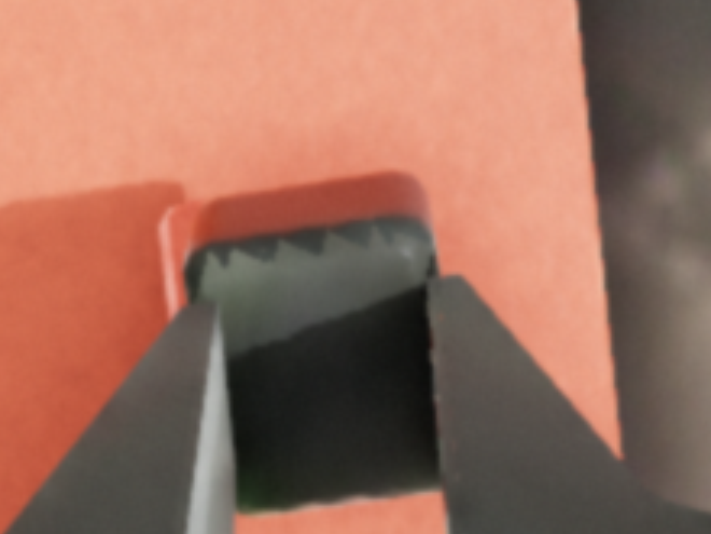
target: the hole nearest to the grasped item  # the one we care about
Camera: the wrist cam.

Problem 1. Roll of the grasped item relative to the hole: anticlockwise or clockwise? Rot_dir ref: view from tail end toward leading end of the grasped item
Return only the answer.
Anticlockwise
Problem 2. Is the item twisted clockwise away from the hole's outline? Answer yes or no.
No
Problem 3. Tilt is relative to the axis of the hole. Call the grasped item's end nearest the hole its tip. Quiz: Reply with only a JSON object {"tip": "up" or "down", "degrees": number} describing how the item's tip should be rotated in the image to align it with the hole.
{"tip": "down", "degrees": 12}
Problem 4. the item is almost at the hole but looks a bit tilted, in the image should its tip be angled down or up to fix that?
its tip should be angled down.
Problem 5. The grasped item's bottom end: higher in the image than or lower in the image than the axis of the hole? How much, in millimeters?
Higher, 3.2 mm
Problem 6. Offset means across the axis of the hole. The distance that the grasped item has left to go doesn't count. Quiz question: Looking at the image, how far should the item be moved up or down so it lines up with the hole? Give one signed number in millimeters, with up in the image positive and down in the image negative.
-3.2 mm
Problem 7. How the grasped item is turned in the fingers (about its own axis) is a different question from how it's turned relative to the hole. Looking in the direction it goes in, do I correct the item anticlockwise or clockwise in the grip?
clockwise
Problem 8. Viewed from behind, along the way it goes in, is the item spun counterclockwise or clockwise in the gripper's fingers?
counterclockwise
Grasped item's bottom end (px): (326, 304)
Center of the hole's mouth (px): (290, 326)
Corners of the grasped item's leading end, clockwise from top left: (189, 193), (421, 157), (460, 412), (235, 444)
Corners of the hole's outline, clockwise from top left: (155, 204), (395, 177), (425, 448), (188, 473)
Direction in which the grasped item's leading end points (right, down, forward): [0.04, -0.31, 0.95]
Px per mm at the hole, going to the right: 17.1
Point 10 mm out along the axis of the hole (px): (285, 350)
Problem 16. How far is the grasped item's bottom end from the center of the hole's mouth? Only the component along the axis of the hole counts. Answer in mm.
Unclear when looking along the axis: about 7 to 21 mm. A side view would settle it.
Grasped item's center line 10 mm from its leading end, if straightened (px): (324, 329)
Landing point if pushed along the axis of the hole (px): (330, 271)
